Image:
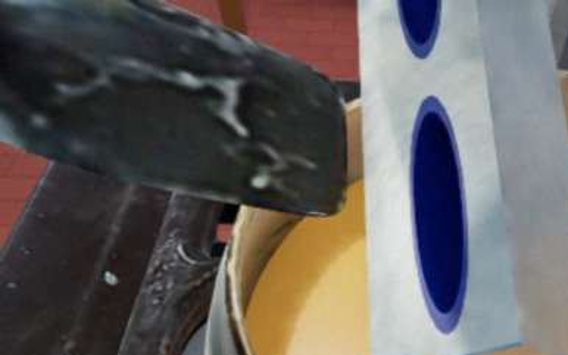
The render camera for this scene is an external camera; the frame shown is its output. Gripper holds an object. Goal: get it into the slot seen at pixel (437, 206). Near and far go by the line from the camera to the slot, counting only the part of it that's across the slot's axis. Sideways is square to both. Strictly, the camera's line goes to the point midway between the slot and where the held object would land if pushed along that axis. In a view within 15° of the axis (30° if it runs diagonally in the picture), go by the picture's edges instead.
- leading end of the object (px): (347, 148)
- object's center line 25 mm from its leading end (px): (225, 110)
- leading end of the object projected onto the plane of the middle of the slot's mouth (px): (361, 158)
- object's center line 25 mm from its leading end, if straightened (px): (255, 83)
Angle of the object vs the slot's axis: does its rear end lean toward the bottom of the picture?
yes
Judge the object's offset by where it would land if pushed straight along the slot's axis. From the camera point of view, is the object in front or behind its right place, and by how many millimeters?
Behind, 25.5 mm
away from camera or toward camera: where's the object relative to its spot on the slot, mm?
away from camera, 25.5 mm
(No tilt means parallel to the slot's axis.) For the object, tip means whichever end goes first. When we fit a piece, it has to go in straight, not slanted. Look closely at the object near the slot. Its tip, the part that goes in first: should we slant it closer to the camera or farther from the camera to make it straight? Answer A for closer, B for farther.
B
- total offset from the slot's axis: 25.6 mm
